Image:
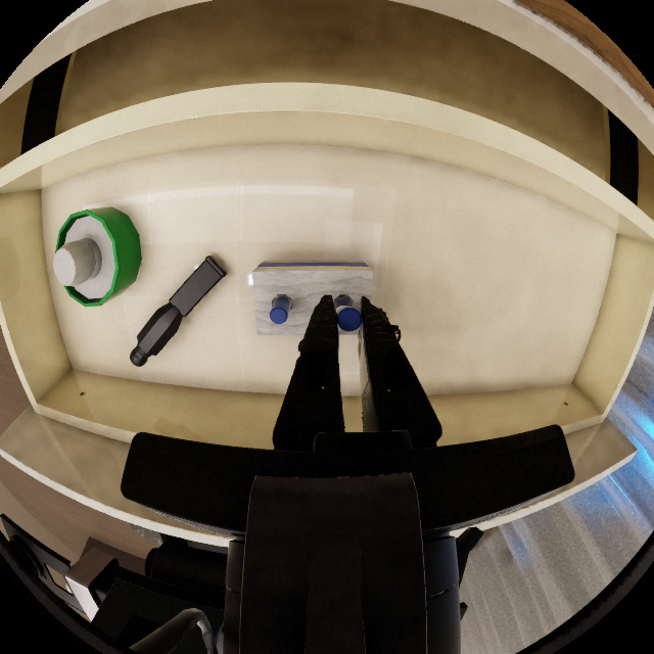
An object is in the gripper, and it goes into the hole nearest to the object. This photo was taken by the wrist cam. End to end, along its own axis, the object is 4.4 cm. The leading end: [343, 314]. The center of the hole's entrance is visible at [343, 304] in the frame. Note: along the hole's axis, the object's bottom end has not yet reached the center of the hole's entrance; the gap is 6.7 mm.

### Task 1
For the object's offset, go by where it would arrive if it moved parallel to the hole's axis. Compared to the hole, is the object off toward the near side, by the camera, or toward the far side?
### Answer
Toward the far side, 2.8 mm.
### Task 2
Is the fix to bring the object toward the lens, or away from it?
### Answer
Toward the lens, 2.8 mm.
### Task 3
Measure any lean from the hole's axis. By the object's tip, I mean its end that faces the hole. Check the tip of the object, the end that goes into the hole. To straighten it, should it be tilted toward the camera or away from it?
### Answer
Toward the camera
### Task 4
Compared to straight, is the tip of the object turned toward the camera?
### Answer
No
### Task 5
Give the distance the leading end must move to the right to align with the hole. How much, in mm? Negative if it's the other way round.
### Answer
+1.6
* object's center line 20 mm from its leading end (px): [345, 316]
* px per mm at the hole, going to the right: 1.9
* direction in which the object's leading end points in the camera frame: [0.00, -0.09, 1.00]
